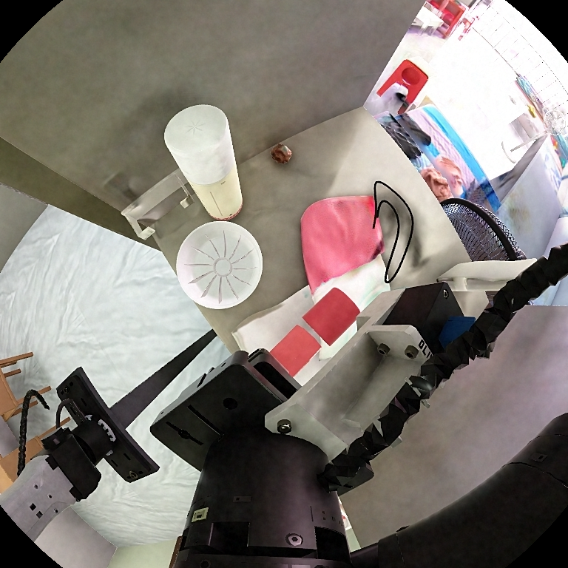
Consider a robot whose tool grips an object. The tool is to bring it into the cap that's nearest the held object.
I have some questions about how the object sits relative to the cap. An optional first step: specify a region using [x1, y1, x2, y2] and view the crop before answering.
[270, 280, 370, 380]
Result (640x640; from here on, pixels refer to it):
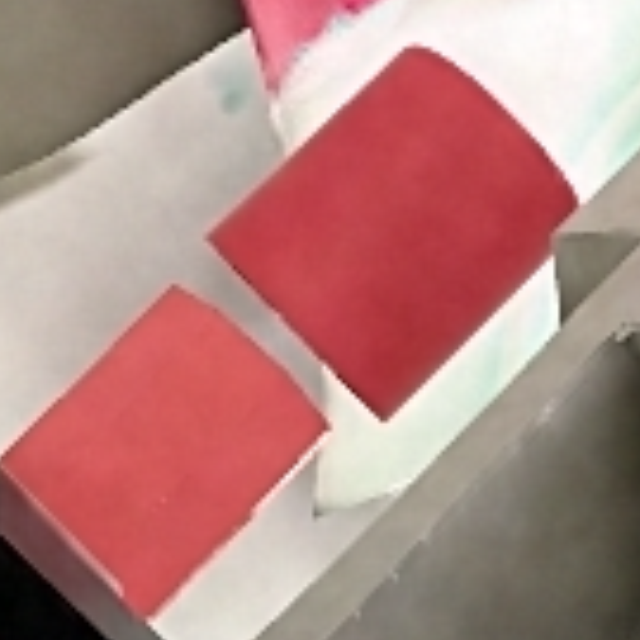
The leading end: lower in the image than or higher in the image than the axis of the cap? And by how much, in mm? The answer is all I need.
Higher, 0.7 mm
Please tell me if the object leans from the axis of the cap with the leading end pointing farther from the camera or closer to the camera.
Farther
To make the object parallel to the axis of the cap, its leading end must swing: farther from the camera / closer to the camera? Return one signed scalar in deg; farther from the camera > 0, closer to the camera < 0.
-11
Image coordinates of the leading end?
[250, 363]
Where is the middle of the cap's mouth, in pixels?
[293, 330]
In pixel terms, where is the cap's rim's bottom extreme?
[379, 419]
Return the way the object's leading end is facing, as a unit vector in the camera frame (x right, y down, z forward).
[0.70, -0.67, 0.24]
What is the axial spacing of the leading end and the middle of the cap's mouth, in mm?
6.7 mm
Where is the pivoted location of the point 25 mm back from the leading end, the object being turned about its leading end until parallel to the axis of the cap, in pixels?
[105, 498]
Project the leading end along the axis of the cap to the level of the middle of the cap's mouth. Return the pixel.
[289, 326]
